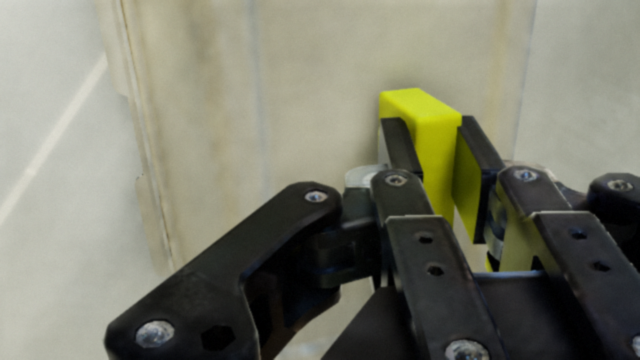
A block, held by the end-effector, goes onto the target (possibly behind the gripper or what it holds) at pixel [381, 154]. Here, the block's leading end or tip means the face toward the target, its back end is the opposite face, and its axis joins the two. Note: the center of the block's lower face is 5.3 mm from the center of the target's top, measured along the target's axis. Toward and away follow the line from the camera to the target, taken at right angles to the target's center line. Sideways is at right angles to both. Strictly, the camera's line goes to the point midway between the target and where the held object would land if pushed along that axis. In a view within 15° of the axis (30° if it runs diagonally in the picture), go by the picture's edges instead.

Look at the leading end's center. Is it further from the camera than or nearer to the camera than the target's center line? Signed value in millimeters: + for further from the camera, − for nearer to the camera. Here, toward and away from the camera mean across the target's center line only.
6

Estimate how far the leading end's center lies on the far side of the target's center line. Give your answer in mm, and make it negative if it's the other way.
6

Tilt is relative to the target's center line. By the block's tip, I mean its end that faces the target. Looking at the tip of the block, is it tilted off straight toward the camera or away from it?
Away

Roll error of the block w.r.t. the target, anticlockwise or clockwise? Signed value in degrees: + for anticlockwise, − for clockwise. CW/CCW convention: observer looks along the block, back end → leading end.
-1.4
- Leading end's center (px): (395, 172)
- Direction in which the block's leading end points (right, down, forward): [-0.28, -0.40, 0.87]
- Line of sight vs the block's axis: 33.6°
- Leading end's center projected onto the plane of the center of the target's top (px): (389, 165)
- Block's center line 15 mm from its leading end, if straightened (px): (415, 193)
